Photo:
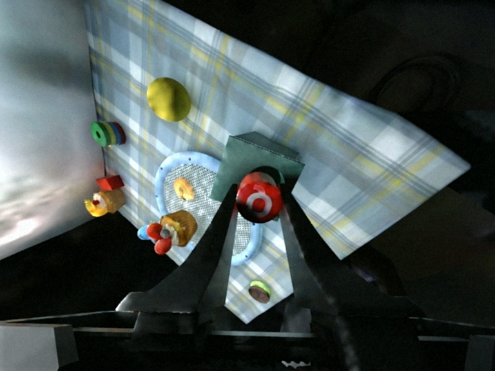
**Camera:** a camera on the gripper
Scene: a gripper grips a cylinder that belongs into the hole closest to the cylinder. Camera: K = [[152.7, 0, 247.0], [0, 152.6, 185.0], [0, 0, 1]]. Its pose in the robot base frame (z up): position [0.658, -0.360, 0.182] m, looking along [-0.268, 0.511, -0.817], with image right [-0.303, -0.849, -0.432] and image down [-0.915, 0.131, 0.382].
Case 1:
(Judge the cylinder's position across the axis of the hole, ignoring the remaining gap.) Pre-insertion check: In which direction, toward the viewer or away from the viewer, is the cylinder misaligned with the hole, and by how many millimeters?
Away from the viewer, 1.6 mm

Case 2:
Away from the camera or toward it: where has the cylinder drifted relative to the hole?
Away from it

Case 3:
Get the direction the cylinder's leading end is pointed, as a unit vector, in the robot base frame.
[0.00, 0.42, -0.91]

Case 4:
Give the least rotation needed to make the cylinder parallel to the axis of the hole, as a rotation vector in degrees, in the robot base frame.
[1, 0, 0]

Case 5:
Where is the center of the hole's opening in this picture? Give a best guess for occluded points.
(264, 185)

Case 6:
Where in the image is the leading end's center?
(257, 189)

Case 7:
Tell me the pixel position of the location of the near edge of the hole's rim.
(260, 166)

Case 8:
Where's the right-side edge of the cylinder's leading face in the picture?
(275, 185)

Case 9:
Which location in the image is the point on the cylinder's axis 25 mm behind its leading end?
(258, 201)

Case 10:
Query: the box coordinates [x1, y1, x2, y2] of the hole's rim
[244, 165, 284, 203]

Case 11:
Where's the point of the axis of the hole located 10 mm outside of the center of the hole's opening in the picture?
(265, 189)

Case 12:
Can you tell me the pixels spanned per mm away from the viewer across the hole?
1.2

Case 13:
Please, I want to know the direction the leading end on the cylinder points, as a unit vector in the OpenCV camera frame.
[0.04, -0.29, 0.96]

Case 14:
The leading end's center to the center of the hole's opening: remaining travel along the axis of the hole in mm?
Can't tell exactly from this far: probably 0 to 13 mm. A closer look would help.

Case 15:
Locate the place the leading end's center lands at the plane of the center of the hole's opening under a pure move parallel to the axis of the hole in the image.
(257, 188)

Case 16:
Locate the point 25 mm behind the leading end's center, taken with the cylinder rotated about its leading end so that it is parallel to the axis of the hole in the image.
(259, 201)
